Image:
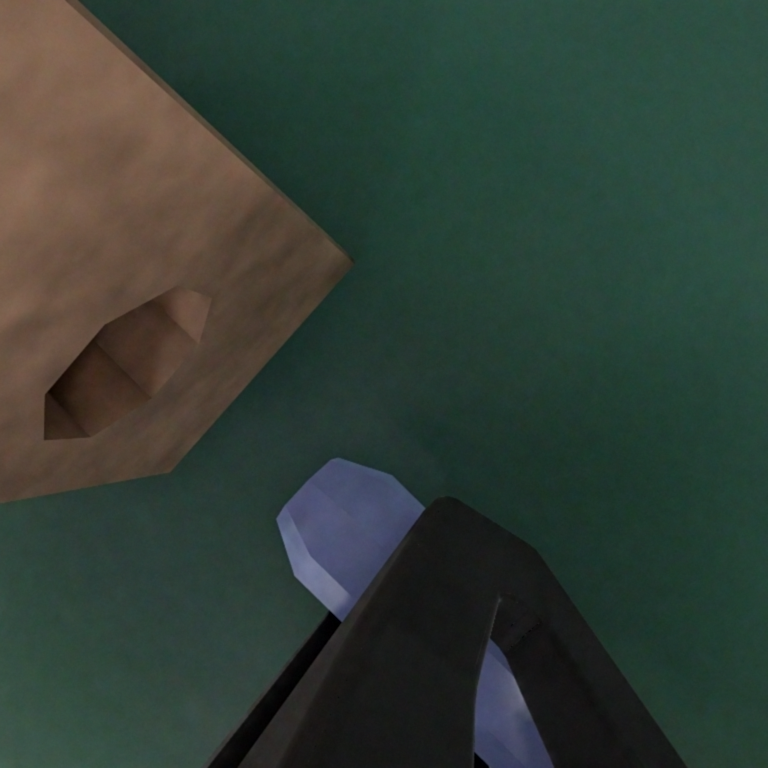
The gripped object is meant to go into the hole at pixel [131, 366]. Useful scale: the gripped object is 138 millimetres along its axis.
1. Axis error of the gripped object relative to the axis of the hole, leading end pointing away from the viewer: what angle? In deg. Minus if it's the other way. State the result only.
-1
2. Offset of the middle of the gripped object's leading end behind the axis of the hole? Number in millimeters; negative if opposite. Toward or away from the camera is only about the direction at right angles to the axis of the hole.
24.4
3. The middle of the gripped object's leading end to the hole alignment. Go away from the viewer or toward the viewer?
Toward
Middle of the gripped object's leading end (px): (307, 487)
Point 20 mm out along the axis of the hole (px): (294, 528)
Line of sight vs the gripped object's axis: 84°
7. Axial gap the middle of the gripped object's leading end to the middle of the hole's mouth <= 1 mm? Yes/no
No
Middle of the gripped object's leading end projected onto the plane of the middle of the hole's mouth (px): (216, 398)
